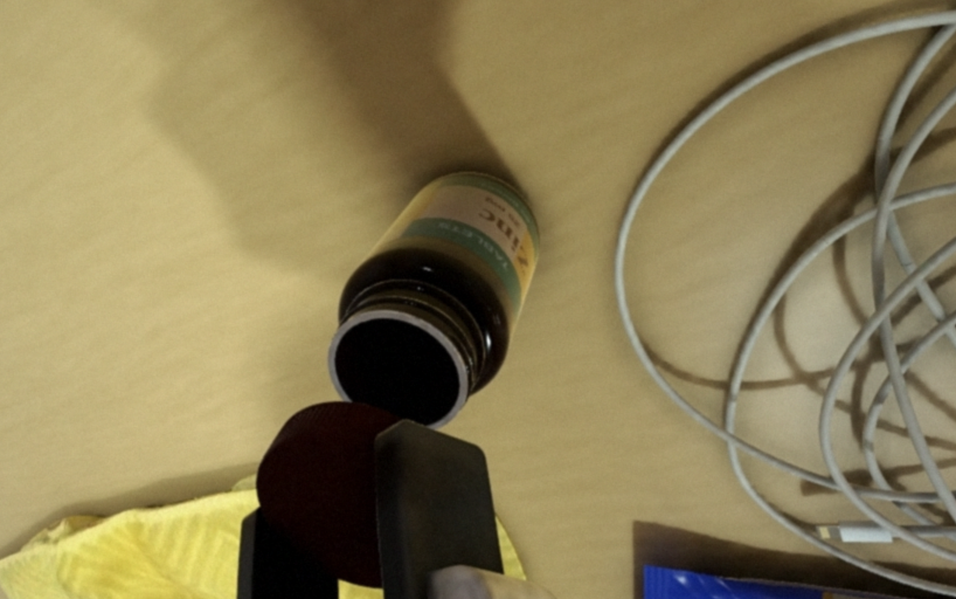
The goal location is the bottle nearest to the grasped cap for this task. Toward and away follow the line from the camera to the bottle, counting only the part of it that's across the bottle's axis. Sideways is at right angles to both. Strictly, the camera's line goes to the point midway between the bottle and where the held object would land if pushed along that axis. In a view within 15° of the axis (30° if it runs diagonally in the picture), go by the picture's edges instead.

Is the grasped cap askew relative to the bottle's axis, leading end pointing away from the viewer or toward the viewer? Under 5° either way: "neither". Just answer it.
neither

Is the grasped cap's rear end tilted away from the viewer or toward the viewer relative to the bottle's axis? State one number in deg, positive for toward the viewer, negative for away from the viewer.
-1

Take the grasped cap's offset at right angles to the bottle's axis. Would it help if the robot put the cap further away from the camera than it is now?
No

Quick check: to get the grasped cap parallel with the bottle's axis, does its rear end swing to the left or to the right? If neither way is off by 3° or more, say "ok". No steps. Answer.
ok

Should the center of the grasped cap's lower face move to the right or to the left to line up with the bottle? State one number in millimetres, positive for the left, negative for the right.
5
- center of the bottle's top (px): (394, 376)
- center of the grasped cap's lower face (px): (365, 481)
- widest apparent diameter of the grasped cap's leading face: 200 px
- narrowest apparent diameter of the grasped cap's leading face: 134 px
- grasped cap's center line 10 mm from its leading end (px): (347, 516)
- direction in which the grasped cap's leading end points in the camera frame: [0.35, -0.52, 0.78]
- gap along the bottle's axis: 30 mm
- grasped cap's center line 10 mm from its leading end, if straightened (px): (348, 515)
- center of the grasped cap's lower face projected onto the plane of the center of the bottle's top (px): (407, 398)
